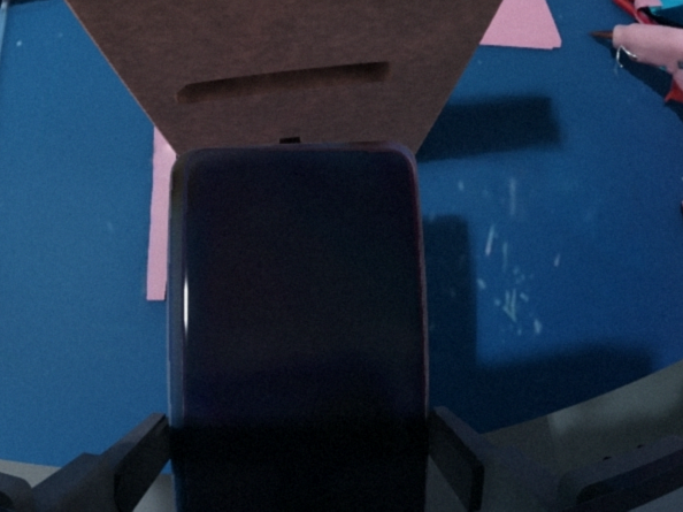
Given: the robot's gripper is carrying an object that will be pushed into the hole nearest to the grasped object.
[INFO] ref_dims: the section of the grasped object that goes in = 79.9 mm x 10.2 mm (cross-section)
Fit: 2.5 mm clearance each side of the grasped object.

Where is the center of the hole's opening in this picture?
[283, 81]
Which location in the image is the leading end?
[292, 143]
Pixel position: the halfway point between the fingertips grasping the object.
[298, 436]
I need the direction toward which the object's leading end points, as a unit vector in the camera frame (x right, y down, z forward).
[-0.02, -0.96, 0.29]
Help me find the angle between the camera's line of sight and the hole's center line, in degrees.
60 deg
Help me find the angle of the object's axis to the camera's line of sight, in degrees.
69 deg
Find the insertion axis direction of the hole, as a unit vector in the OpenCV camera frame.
[-0.11, -0.95, 0.30]
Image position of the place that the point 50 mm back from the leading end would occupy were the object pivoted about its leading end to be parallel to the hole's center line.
[311, 301]
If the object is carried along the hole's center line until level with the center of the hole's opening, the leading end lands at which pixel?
[283, 63]
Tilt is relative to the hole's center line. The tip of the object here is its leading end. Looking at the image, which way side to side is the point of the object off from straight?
Right
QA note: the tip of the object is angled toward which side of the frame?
Right
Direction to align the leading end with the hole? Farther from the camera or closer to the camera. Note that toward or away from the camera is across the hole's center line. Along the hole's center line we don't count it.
Farther
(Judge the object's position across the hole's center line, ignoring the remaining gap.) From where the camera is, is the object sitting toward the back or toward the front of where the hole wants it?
front
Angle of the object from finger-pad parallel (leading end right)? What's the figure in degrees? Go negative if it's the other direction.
0
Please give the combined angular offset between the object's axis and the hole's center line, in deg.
5 deg
